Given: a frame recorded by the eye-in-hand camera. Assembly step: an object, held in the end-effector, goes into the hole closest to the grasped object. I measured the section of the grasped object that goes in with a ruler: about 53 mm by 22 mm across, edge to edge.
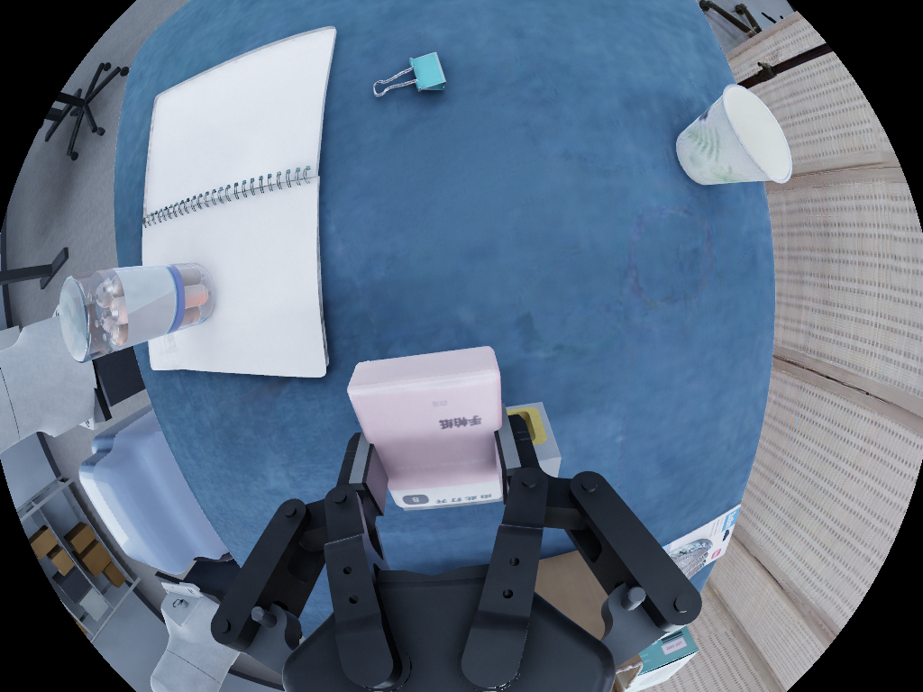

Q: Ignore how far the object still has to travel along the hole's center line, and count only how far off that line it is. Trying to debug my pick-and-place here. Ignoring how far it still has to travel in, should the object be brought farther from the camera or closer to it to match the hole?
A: Farther

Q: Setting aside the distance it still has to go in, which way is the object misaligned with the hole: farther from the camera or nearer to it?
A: Nearer

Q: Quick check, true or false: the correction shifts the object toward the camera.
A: False

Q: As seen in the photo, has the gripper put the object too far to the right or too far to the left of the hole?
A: It has put it too far to the left.

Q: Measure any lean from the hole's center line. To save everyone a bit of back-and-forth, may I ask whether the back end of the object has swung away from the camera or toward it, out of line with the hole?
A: Away
